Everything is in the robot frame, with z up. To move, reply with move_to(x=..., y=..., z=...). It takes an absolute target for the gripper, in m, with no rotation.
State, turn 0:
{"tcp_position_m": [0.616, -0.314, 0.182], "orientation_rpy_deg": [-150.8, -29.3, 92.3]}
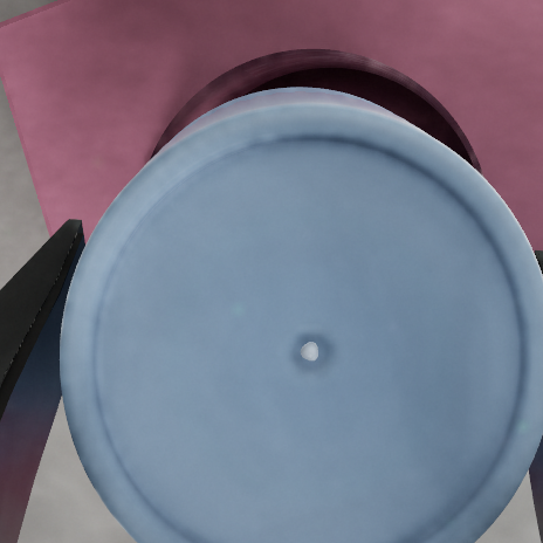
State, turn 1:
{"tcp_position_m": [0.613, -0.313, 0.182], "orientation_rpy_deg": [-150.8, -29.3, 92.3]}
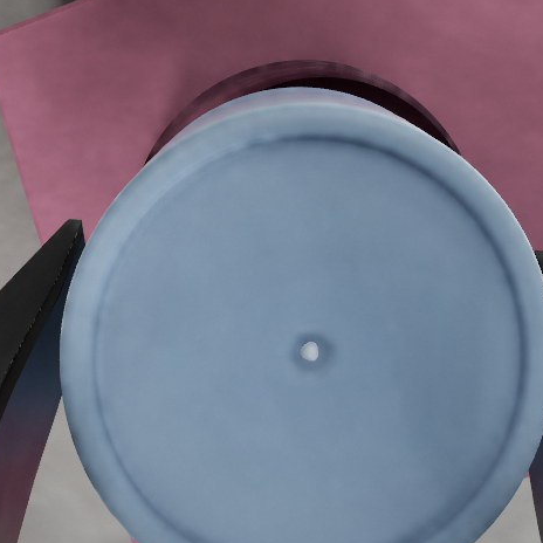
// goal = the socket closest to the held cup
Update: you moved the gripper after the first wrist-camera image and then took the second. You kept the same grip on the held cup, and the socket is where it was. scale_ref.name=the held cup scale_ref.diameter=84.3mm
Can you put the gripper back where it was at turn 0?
move_to(x=0.616, y=-0.314, z=0.182)
